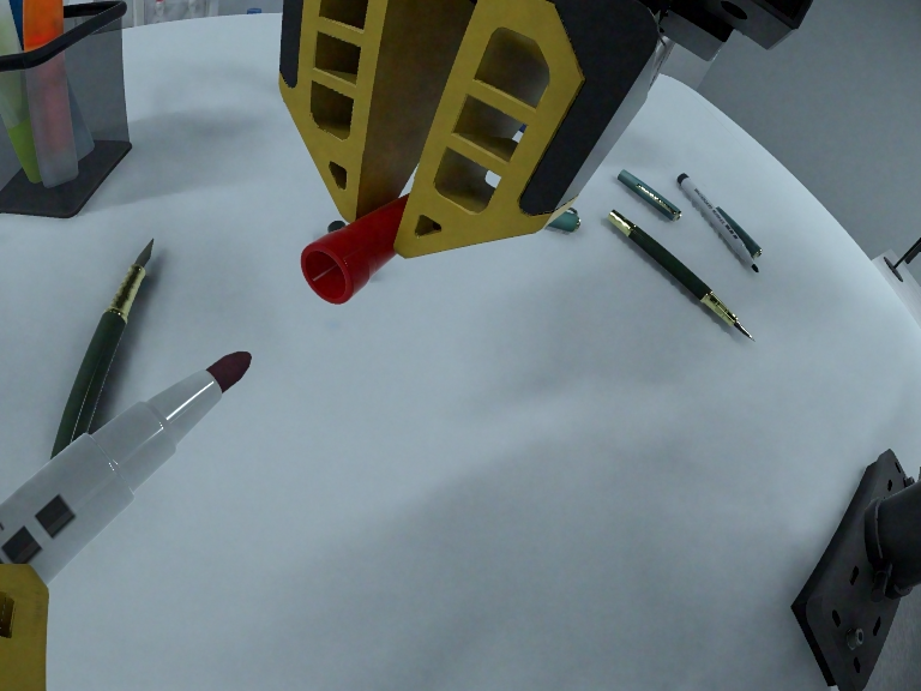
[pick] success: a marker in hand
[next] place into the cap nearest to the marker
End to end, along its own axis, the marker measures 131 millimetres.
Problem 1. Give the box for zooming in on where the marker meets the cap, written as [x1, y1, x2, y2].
[60, 170, 420, 530]
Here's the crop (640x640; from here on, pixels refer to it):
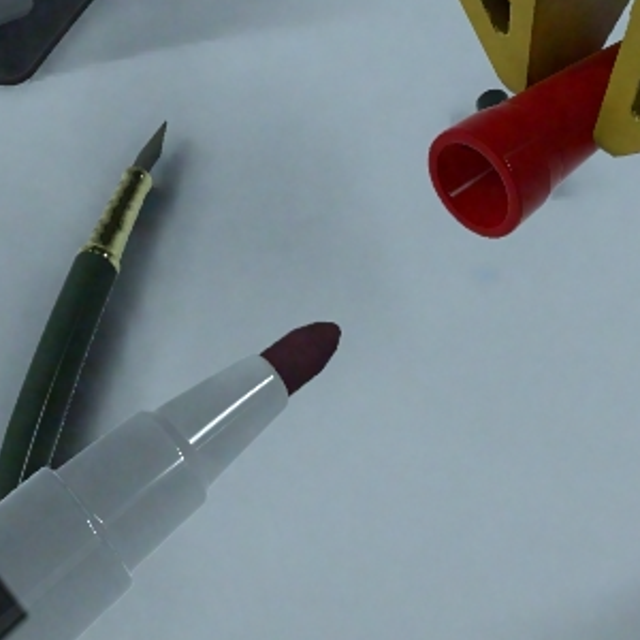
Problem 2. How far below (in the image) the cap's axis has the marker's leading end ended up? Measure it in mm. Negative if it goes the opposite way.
2.9
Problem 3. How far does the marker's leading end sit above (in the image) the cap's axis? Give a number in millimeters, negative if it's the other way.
-2.9
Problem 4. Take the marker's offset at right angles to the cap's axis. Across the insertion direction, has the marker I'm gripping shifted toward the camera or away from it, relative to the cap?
It has shifted toward the camera.
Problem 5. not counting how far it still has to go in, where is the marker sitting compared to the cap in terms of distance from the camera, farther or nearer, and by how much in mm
nearer, 4.0 mm
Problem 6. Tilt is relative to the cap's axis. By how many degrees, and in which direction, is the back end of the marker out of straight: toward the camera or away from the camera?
5°, toward the camera
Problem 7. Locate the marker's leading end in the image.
[337, 327]
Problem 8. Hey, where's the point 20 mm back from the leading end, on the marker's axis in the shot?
[170, 457]
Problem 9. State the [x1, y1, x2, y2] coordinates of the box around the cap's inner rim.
[437, 145, 506, 227]
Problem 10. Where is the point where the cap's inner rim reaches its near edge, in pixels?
[493, 169]
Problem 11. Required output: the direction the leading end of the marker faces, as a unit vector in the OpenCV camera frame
[0.44, -0.51, 0.74]
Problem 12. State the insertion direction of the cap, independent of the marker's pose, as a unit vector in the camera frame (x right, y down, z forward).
[0.47, -0.57, 0.67]
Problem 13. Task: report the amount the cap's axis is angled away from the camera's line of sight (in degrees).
54
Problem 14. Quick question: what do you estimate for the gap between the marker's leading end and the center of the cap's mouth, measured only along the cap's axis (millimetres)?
24.6
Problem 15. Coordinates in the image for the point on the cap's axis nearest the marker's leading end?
[306, 313]
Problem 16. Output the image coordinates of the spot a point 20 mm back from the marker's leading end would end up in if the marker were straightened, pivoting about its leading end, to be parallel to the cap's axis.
[175, 470]
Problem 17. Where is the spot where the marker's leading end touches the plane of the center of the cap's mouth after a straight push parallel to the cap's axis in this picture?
[503, 195]
